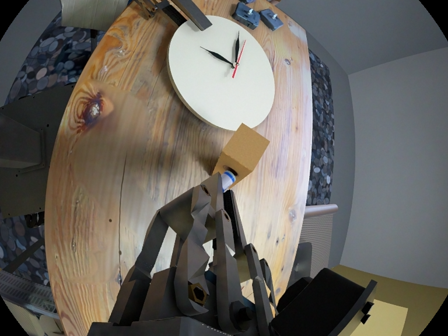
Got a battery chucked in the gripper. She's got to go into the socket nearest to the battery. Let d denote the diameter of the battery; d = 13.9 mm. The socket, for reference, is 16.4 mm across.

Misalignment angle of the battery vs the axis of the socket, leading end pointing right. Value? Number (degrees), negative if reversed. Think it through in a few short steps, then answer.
Leading end at (230, 175)
10 mm back along its center line: (224, 181)
If it were straight, that would be at (225, 183)
The difference has a component of 2.0 px left
At about 0.98 px/mm, that's 2.0 / 0.98 = 2.0 mm
Its back end leans asin(2.0 / 10) = 12° that way, so its leading end points right
So: 12

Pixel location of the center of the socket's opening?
(230, 171)

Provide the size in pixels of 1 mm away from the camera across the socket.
0.3

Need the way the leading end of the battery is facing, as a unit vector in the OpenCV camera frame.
[0.67, -0.62, 0.41]

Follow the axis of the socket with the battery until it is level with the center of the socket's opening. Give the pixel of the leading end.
(232, 173)
